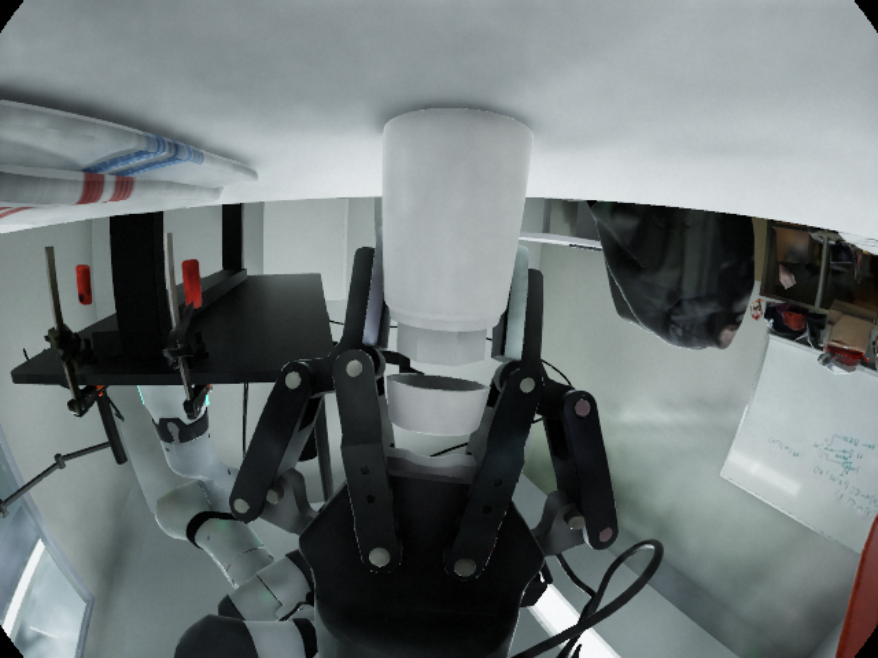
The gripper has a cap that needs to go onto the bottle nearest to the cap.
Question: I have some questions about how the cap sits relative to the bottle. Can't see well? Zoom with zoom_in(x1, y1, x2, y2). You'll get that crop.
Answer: zoom_in(350, 270, 530, 450)
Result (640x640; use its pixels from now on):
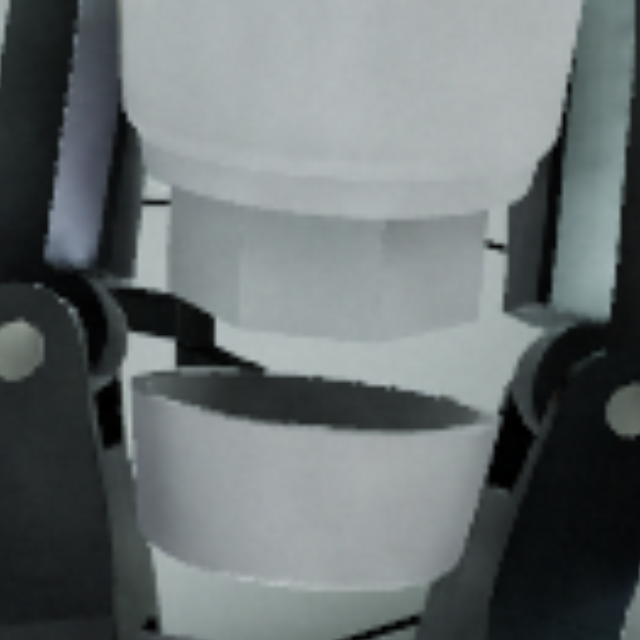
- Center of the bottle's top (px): (328, 286)

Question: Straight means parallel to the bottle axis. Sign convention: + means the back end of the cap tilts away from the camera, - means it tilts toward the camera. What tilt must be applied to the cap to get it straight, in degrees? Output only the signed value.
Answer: +14.7

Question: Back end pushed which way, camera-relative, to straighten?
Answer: Away from the camera.

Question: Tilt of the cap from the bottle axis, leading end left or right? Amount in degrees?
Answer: Right, 2.1°

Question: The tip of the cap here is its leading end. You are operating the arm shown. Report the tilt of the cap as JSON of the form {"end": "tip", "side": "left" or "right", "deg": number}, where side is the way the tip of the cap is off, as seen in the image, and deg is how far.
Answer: {"end": "tip", "side": "right", "deg": 2.1}
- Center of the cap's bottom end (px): (314, 398)
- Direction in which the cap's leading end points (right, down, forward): [0.10, -1.00, 0.00]
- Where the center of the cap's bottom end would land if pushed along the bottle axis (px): (321, 291)

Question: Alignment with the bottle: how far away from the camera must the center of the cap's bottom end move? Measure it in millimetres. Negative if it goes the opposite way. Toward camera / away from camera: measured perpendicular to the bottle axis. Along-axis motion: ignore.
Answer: 2
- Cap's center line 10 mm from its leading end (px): (303, 508)

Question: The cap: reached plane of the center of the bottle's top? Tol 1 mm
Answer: No
